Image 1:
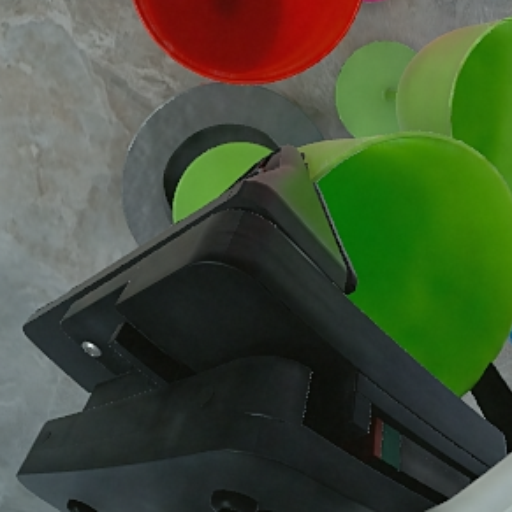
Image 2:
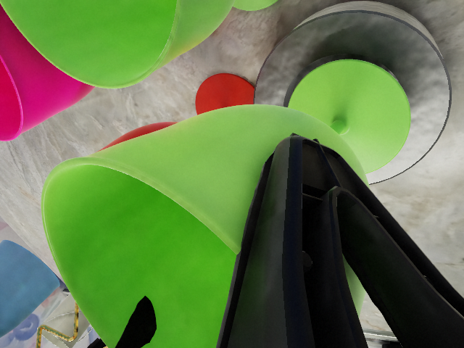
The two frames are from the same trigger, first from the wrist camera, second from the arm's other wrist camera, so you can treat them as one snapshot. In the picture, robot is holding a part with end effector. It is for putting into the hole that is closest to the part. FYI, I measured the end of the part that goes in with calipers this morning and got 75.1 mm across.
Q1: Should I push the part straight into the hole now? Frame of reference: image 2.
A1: No. Swing the part's back end 10° to the right and 6° further from the camera, pivoting on its leading end. Shift the part 0.4 cm to the left and 0.5 cm further from the camera. Then push it straight in.
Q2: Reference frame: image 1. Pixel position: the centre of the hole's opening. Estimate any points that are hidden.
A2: (230, 192)
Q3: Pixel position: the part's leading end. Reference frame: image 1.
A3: (240, 210)
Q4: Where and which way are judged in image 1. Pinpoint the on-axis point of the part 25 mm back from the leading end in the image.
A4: (253, 217)
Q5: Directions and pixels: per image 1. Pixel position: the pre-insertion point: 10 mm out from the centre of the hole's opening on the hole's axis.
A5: (231, 196)
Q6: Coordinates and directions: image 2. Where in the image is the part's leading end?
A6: (342, 121)
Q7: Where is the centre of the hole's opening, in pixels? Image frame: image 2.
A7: (339, 113)
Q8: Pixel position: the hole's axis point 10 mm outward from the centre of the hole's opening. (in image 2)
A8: (337, 119)
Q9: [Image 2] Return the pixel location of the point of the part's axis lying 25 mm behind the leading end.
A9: (331, 134)
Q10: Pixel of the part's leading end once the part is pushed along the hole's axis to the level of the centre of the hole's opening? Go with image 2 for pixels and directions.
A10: (346, 107)
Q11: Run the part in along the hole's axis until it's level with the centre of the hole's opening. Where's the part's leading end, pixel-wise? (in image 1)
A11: (236, 200)
